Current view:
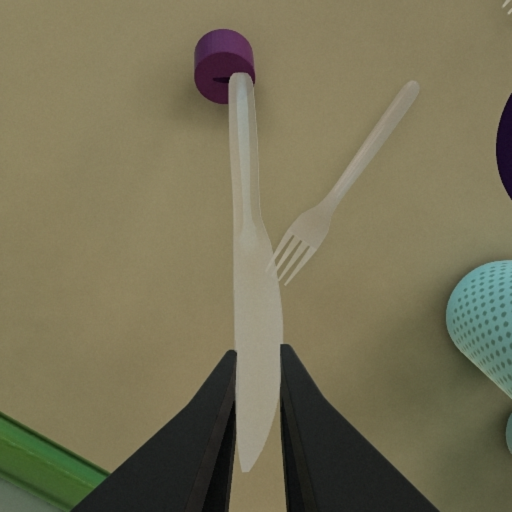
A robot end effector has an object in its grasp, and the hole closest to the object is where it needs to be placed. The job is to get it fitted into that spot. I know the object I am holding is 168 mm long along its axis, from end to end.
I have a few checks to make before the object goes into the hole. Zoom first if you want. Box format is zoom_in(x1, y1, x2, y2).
zoom_in(180, 20, 300, 140)
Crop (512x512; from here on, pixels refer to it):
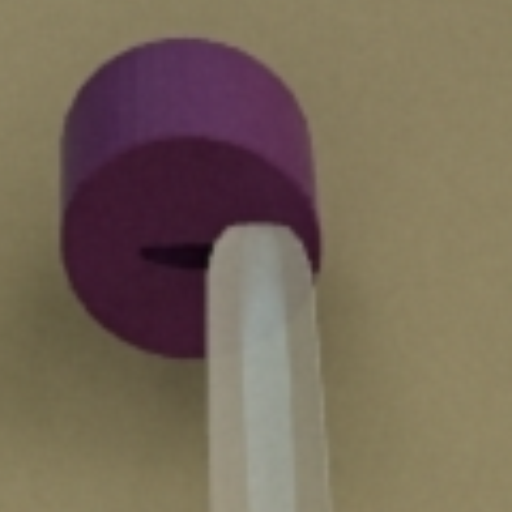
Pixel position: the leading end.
[256, 225]
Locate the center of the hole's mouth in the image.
[192, 257]
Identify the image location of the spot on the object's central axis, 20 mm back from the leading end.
[263, 341]
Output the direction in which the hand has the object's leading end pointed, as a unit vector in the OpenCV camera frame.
[-0.06, -0.88, 0.47]
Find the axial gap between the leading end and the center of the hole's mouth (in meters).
0.0029 m
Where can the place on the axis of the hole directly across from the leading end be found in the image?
[193, 274]
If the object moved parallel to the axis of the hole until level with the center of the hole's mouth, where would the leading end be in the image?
[255, 208]
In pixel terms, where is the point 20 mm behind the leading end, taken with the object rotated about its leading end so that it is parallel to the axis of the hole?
[266, 352]
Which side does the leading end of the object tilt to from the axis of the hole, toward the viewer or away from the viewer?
Away
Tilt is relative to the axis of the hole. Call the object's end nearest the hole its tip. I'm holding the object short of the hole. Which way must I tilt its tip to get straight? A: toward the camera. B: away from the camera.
A
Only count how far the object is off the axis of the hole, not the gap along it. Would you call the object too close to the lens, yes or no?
Yes
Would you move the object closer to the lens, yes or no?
No
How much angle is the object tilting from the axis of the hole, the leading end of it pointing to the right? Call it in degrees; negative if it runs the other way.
1
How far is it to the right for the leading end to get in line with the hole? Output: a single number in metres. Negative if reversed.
-0.0078
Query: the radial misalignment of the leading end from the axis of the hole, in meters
0.0099 m
